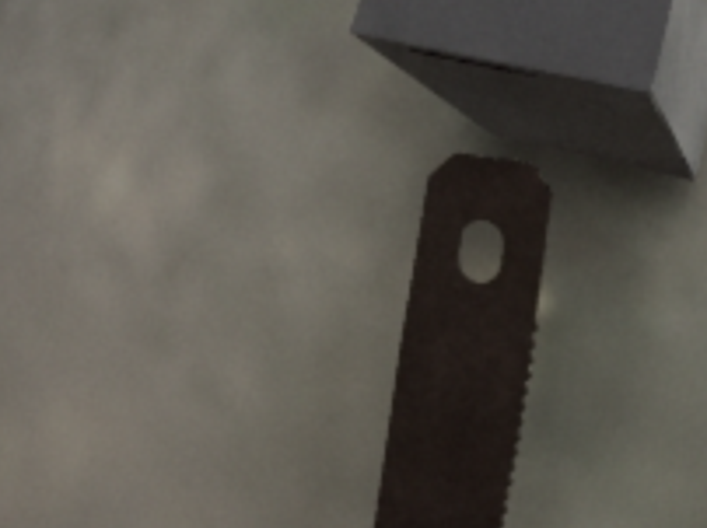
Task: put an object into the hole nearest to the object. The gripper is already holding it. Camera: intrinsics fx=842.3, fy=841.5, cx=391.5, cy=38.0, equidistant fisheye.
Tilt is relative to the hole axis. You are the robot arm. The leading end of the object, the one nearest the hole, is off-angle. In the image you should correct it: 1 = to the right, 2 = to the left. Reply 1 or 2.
1

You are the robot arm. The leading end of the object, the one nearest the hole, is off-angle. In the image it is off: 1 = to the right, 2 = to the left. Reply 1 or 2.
2

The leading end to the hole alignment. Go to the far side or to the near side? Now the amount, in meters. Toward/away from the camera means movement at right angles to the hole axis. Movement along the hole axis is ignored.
Unclear from this view: probably between 0.016 m to the near side and 0.004 m to the near side. A closer look or another angle would help.

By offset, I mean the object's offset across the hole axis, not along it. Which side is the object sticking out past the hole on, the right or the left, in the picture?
right

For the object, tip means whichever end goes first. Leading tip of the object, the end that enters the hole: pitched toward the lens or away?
Toward the lens

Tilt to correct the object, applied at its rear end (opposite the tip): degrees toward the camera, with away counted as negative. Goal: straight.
8°

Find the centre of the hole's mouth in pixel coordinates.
[469, 62]

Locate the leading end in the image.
[493, 157]

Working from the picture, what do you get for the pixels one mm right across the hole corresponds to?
5.8

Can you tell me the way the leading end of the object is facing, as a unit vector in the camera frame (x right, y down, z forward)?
[0.13, -0.99, 0.10]

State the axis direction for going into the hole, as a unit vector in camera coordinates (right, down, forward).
[0.31, -0.93, 0.21]

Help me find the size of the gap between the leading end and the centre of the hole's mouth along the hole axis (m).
0.014

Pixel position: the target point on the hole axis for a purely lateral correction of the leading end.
[445, 138]
